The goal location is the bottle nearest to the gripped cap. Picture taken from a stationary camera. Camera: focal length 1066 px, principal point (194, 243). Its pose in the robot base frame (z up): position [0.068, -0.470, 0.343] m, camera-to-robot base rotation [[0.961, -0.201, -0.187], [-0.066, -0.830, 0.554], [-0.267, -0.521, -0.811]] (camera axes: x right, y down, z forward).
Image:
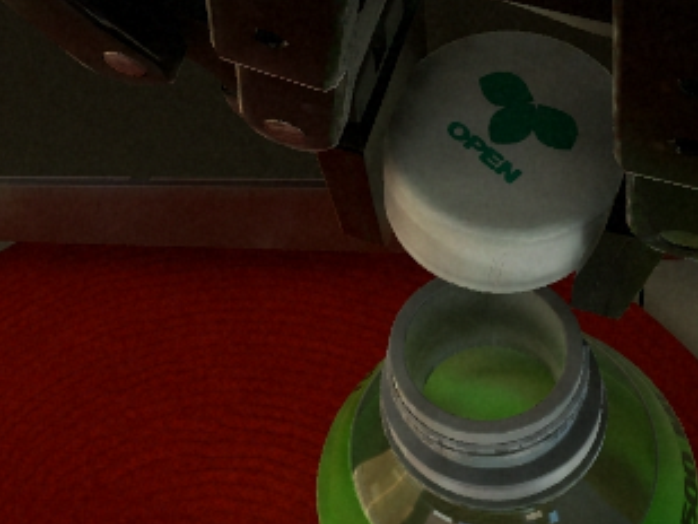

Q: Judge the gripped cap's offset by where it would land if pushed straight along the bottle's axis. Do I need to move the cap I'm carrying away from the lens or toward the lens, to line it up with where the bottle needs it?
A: I need to move it toward the lens.
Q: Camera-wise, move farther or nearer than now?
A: Nearer
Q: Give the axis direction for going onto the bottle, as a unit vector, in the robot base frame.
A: [0.00, 0.00, -1.00]
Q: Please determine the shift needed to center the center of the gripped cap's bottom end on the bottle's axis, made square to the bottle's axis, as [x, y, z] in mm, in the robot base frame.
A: [-5.8, -17.1, 0.0]
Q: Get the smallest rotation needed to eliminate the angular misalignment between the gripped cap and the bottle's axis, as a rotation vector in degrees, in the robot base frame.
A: [-9, -5, 0]
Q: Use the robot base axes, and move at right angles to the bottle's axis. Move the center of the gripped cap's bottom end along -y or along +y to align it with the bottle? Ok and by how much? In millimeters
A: -y, 17.1 mm
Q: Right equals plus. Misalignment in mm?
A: 3.3 mm
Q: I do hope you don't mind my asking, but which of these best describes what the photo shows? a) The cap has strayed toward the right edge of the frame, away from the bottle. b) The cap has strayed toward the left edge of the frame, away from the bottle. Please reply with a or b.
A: a
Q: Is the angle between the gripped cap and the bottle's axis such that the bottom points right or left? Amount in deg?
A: Left, 6°
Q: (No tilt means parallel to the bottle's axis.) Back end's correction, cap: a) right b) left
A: b
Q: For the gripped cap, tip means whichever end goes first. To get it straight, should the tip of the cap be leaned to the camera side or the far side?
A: Lean it 8° to the camera side.
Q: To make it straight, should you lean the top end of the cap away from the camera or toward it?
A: away
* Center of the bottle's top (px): (483, 345)
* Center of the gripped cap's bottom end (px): (496, 192)
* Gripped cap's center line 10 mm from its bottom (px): (502, 157)
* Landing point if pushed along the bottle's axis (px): (498, 231)
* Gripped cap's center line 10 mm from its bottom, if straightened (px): (493, 148)
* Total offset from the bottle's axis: 18.1 mm
